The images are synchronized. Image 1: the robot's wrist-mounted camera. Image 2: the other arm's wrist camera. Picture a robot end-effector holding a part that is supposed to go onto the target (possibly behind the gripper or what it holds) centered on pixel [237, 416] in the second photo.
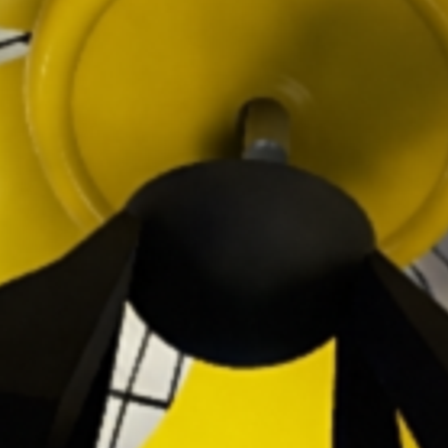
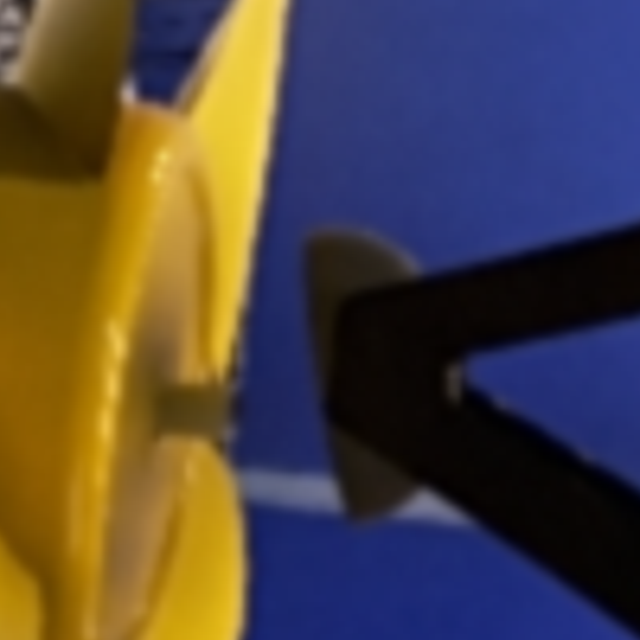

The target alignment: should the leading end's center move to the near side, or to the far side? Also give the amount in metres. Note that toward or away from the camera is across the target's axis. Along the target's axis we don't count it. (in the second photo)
near side, 0.0006 m

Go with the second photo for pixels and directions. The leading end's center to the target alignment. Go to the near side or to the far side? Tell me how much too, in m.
near side, 0.0006 m

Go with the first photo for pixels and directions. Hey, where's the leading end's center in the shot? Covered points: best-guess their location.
(247, 242)

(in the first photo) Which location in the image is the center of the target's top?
(265, 161)

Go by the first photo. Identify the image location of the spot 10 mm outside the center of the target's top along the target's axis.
(262, 202)

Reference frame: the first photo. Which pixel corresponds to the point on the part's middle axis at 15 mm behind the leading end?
(236, 338)

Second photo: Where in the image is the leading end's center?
(334, 378)

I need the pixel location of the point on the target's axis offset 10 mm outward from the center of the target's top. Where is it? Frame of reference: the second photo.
(314, 425)

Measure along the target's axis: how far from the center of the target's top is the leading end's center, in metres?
0.0118 m

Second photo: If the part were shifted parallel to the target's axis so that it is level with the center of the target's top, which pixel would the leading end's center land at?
(244, 368)

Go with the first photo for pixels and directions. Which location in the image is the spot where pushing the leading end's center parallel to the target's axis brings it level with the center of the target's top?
(251, 193)

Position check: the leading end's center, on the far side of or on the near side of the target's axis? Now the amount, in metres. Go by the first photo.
far side, 0.0058 m

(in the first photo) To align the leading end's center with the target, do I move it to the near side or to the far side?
near side
